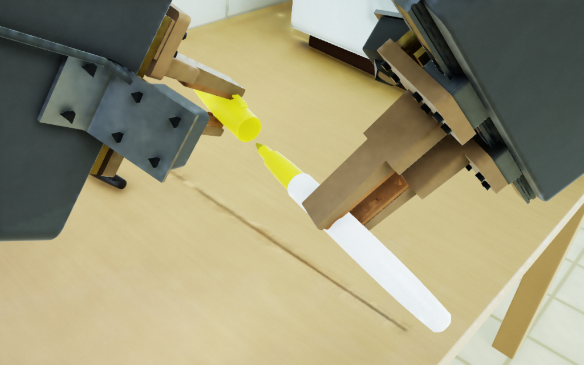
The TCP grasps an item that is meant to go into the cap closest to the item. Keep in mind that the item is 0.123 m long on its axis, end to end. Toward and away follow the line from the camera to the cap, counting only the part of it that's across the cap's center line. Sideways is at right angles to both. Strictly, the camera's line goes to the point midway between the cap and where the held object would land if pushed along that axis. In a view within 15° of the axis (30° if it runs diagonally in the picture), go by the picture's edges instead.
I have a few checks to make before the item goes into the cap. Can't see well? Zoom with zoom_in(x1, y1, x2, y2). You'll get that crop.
zoom_in(220, 80, 320, 180)
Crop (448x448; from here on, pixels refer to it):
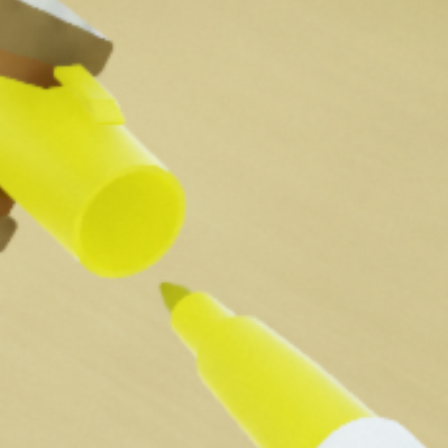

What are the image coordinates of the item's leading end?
(163, 285)

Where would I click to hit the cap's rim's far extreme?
(159, 251)

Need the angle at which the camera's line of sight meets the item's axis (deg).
43 deg

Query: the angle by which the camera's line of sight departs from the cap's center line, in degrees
41 deg

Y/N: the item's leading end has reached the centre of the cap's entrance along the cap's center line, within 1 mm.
no

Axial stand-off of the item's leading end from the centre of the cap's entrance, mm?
3.8 mm

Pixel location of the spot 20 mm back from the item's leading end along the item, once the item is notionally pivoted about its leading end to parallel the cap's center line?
(262, 383)

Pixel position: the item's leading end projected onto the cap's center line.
(148, 239)

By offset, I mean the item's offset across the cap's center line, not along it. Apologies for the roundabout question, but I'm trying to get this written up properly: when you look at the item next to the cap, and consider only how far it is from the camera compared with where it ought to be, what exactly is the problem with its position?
It's too far from the camera

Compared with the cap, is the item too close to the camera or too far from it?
Too far

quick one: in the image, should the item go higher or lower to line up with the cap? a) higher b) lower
a

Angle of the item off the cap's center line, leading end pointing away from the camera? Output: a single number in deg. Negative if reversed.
0

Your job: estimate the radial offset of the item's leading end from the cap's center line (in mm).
6.5 mm
